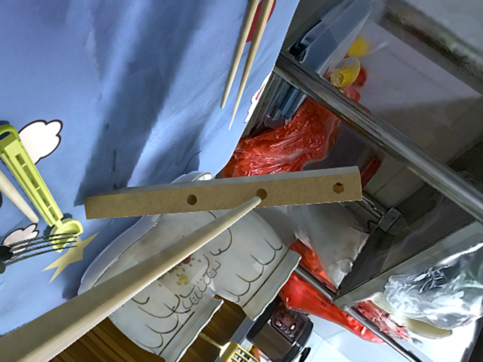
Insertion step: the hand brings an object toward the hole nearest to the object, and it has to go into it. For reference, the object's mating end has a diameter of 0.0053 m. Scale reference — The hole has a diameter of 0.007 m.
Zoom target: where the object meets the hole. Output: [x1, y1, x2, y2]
[200, 140, 300, 240]
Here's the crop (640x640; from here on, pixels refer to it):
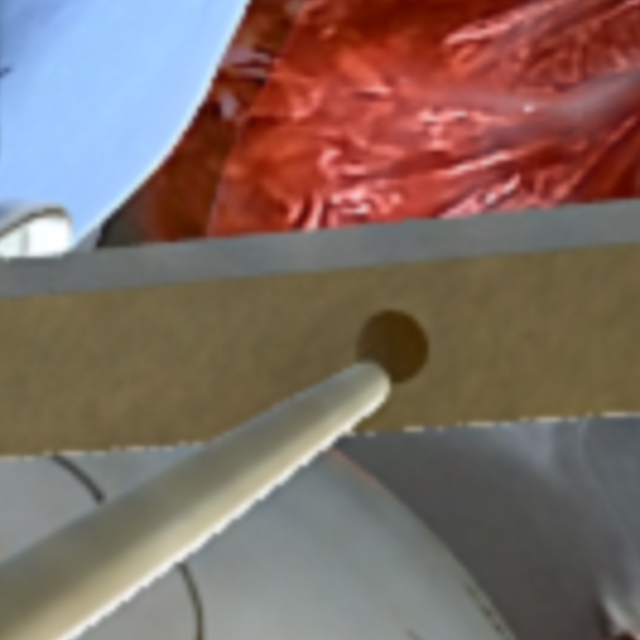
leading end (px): [371, 381]
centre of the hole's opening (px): [392, 347]
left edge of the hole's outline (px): [355, 345]
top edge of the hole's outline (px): [392, 310]
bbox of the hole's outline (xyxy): [356, 310, 428, 384]
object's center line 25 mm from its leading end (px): [285, 437]
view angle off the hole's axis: 14°
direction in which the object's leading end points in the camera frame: [0.31, -0.13, 0.94]
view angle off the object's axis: 18°

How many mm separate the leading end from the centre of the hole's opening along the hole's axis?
Unclear from nearly end-on: about 8 to 34 mm. A side view would help.
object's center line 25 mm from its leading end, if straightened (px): [301, 430]
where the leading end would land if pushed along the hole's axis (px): [426, 343]

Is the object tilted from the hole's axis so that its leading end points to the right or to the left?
right

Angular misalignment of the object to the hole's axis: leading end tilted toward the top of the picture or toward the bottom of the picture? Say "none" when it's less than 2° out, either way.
none
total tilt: 3°
